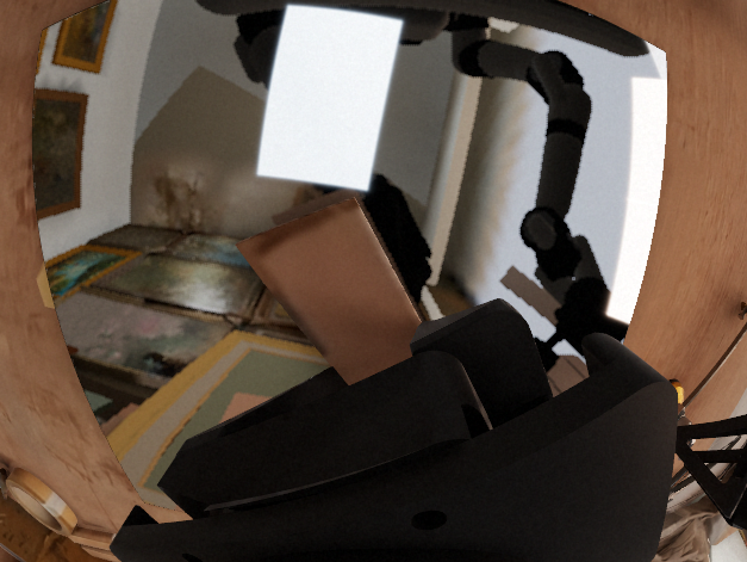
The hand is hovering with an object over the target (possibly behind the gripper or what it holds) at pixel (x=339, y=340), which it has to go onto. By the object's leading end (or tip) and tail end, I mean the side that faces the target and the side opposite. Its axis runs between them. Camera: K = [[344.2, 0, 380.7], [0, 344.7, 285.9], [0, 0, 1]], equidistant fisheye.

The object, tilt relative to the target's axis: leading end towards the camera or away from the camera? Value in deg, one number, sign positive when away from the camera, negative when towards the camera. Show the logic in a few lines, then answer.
Leading end at [373, 344]
10 mm back along its center line: [375, 359]
If it were straight, that would be at [375, 357]
The difference has a component of 1.9 px away from the camera
At about 2.26 px/mm, that's 1.9 / 2.26 = 0.8 mm
Its tail end leans asin(0.8 / 10) = 5° that way, so its leading end points towards the camera
Answer: -5
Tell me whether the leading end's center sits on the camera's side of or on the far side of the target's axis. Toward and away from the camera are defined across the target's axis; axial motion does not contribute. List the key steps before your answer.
Leading end at [373, 344], target at [339, 340]
Gap along the axis ≈ 22.0 mm
Pushed straight on, it lands at [370, 319]
Its miss has a component of 19.9 px towards the camera
Scale that way ≈ 1.93 px/mm
Offset = 19.9 / 1.93 = 10.3 mm
Answer: Camera's side
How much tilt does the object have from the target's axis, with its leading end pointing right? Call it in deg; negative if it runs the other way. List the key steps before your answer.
Leading end at [373, 344]
10 mm back along its center line: [375, 359]
If it were straight, that would be at [375, 357]
The difference has a component of 0.2 px right
At about 2.71 px/mm, that's 0.2 / 2.71 = 0.1 mm
Its tail end leans asin(0.1 / 10) = 1° that way, so its leading end points left
Answer: -1
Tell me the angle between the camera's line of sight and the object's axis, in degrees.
35°
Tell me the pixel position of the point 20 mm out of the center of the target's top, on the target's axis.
[338, 364]
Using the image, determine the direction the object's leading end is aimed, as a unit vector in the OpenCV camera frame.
[-0.09, -0.43, 0.90]
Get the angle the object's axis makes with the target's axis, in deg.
5°
